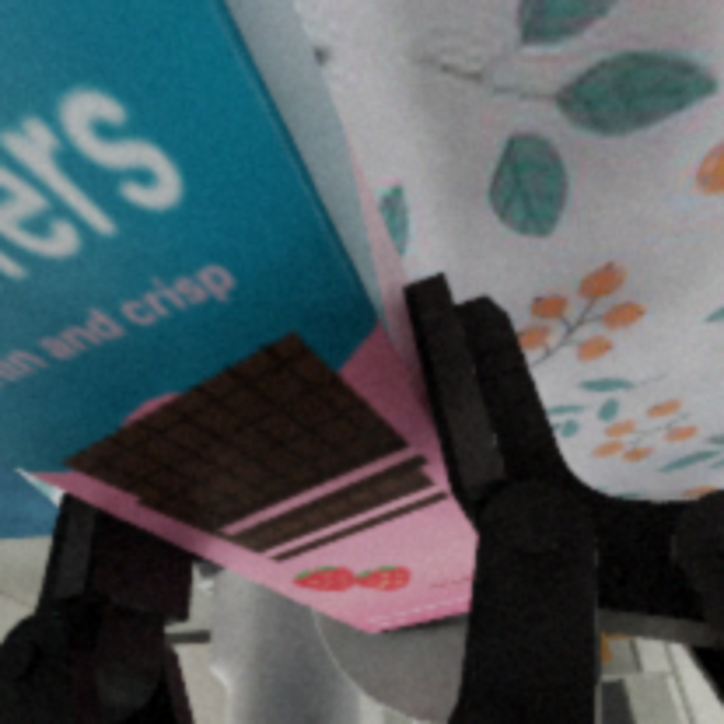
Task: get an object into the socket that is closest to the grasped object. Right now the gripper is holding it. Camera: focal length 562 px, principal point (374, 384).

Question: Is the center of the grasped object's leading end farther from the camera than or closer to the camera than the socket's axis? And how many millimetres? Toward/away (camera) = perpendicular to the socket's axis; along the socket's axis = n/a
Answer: Closer, 5.0 mm
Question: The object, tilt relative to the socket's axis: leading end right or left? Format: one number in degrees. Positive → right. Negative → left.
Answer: 9
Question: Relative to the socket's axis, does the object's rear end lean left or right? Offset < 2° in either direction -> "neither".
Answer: Left
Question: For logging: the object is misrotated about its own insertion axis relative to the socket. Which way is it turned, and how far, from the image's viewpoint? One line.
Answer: counterclockwise 5 degrees
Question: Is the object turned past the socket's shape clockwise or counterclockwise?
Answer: counterclockwise
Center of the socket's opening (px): (446, 560)
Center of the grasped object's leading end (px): (435, 543)
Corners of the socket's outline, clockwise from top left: (373, 511), (505, 494), (530, 618), (381, 633)
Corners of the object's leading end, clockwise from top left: (353, 500), (495, 460), (535, 597), (370, 634)
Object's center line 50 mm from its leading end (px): (385, 487)
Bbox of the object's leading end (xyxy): [353, 460, 535, 634]
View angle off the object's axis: 21°
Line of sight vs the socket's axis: 16°
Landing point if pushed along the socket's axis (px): (445, 575)
